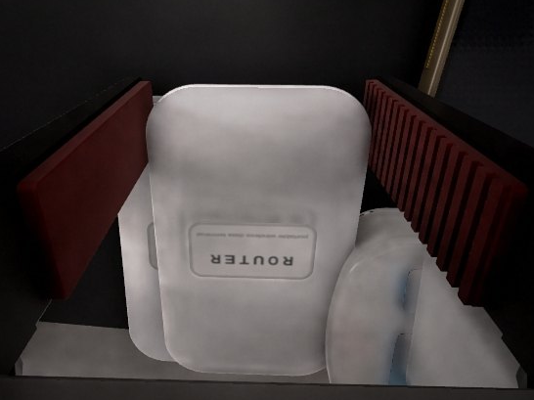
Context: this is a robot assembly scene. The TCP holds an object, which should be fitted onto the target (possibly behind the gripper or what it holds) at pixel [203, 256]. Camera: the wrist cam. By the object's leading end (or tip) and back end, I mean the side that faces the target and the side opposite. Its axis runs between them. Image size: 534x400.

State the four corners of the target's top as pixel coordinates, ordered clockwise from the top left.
[112, 117], [289, 121], [273, 365], [137, 360]
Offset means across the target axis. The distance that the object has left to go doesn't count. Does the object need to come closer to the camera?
No.
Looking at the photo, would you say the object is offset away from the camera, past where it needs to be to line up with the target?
No
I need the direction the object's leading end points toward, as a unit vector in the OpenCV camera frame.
[0.04, -0.41, 0.91]
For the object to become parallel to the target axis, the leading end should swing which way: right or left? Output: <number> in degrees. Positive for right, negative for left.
0
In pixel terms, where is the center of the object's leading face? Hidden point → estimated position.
[253, 253]
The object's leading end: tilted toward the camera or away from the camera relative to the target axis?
Toward
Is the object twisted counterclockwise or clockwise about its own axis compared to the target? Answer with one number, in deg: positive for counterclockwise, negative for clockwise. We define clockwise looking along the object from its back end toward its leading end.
0
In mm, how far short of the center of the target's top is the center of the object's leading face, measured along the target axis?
14.5 mm
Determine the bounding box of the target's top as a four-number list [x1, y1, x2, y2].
[112, 117, 289, 365]
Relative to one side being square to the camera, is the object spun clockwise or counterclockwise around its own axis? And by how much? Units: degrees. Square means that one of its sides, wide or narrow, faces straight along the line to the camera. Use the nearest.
2° clockwise
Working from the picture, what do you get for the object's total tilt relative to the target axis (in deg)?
4
